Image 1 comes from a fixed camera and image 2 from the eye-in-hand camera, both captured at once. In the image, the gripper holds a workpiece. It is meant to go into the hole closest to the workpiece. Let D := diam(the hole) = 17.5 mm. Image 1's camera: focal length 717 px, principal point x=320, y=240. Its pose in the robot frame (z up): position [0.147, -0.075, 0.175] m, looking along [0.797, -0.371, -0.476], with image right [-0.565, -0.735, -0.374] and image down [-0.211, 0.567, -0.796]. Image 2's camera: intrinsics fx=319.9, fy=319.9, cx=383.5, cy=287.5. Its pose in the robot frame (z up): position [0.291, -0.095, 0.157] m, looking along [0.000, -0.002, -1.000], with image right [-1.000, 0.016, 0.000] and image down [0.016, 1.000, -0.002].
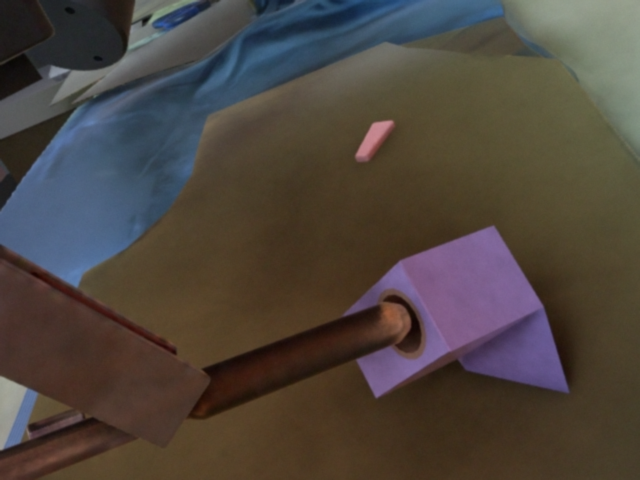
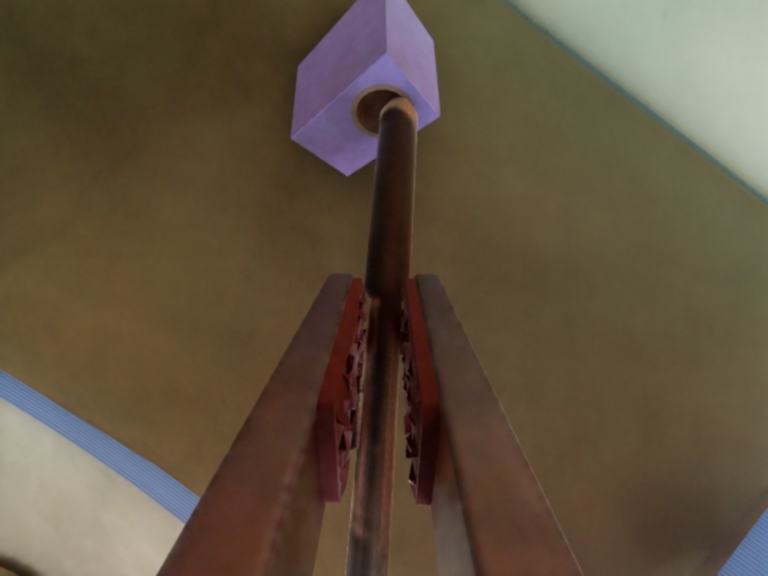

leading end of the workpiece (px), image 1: x=402, y=317
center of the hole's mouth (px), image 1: x=400, y=324
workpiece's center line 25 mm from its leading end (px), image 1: x=323, y=348
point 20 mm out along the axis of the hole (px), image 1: x=343, y=348
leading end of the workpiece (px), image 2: x=399, y=108
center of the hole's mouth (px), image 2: x=382, y=113
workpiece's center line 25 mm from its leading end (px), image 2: x=394, y=174
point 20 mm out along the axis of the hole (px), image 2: x=383, y=162
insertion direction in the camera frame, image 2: [-0.01, -0.94, 0.33]
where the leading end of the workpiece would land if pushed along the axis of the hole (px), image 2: x=399, y=100
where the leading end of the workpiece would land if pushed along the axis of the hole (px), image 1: x=411, y=313

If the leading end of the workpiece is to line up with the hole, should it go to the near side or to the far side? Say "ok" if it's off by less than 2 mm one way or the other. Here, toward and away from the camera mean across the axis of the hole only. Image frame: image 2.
far side

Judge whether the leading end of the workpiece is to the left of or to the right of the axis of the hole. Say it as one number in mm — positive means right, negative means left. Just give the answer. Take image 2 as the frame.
5

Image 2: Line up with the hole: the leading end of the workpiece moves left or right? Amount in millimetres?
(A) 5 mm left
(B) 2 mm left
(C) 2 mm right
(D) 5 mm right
A

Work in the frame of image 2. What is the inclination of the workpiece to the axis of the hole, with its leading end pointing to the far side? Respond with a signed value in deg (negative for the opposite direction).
0

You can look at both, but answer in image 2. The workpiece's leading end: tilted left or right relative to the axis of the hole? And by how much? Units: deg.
5° right

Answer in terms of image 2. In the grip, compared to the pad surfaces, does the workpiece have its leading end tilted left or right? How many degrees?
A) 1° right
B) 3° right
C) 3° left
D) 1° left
B

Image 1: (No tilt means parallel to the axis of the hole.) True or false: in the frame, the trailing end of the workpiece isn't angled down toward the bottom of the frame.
True

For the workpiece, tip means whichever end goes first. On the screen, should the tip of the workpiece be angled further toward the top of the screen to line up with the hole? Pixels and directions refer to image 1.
Yes

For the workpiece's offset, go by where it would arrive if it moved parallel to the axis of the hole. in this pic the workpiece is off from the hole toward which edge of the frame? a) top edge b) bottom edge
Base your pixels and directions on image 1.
a

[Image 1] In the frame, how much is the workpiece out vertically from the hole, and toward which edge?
1 mm, toward the top edge
